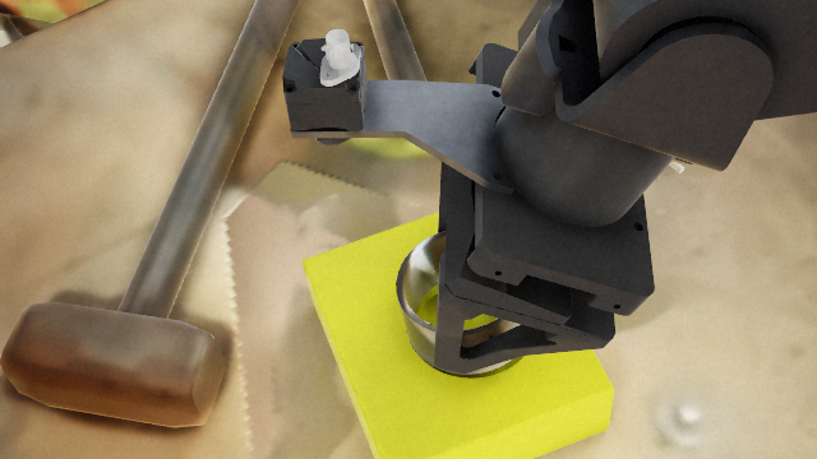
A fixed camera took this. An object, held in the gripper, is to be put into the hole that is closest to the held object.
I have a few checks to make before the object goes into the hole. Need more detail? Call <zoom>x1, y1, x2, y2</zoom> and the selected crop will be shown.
<zoom>360, 210, 600, 450</zoom>
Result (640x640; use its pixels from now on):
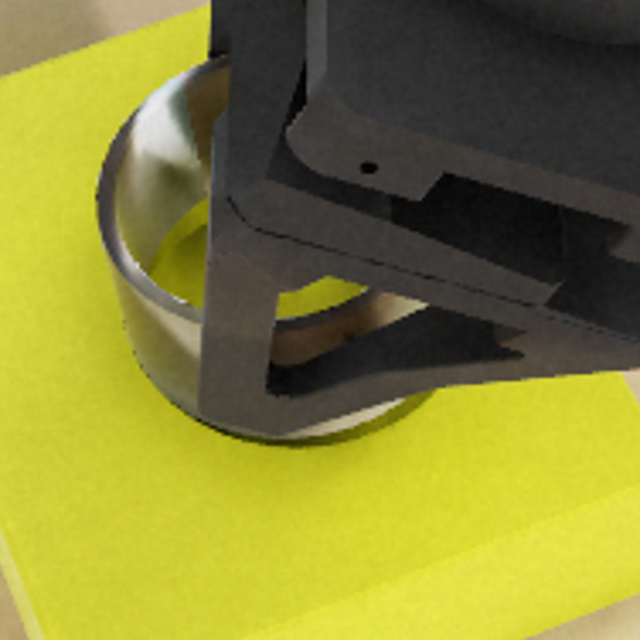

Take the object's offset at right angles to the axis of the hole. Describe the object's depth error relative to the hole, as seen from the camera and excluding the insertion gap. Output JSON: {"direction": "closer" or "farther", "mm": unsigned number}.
{"direction": "closer", "mm": 3.0}

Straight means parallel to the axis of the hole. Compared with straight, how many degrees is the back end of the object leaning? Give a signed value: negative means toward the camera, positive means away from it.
+4°

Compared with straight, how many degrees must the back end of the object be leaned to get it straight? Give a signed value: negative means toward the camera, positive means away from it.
-4°

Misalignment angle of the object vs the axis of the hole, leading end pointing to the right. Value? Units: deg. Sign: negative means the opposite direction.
4

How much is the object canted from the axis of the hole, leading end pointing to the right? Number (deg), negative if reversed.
4
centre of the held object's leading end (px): (294, 292)
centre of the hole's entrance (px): (298, 288)
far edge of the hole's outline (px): (288, 139)
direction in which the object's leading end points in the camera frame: [0.15, 0.63, 0.76]
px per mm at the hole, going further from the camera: 5.3
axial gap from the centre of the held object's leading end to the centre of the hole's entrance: 4.1 mm
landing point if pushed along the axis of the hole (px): (295, 305)
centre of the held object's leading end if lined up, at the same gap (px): (297, 275)
